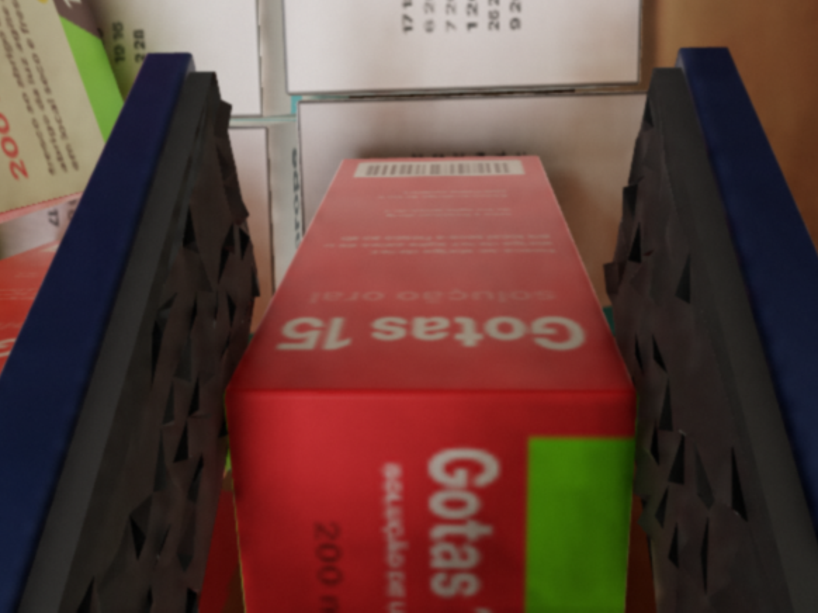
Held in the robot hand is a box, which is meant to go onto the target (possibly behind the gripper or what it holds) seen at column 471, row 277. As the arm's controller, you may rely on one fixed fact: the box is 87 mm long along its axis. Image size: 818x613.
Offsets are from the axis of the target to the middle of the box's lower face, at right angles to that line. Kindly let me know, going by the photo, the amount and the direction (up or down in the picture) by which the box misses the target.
Up, 3 mm
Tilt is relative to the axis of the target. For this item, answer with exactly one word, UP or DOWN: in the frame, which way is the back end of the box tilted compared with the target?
DOWN
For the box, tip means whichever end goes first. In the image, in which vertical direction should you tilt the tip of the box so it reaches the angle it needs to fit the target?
Down
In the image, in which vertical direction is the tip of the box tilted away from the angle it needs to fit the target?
Up
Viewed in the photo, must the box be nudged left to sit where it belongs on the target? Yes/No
No
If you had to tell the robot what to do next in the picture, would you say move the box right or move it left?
I'd say move it right.
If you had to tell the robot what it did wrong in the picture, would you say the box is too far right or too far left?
I'd say it's too far left.
